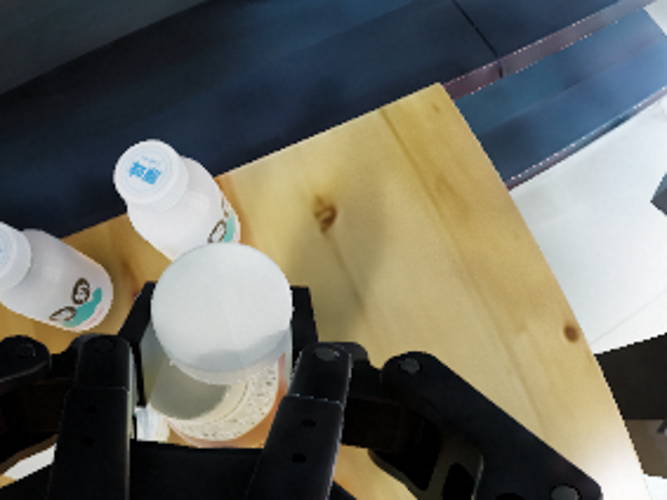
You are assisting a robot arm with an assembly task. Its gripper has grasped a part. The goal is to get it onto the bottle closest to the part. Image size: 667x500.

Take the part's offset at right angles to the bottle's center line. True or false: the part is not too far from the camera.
True

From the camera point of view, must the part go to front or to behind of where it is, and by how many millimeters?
To behind, 9.3 mm

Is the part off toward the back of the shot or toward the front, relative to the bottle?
Toward the front

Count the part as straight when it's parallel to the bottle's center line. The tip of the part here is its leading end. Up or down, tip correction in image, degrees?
Up 12°

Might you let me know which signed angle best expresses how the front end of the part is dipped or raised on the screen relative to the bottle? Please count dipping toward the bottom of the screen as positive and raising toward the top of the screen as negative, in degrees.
+12°

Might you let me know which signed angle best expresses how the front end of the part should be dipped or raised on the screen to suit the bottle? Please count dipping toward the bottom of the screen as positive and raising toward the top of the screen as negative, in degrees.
-12°

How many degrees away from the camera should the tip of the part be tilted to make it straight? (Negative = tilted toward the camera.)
-5°

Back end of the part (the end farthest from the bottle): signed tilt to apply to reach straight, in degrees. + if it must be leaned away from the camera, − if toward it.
5°

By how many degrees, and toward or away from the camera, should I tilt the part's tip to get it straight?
5 degrees, toward the camera.

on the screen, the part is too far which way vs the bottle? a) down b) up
b
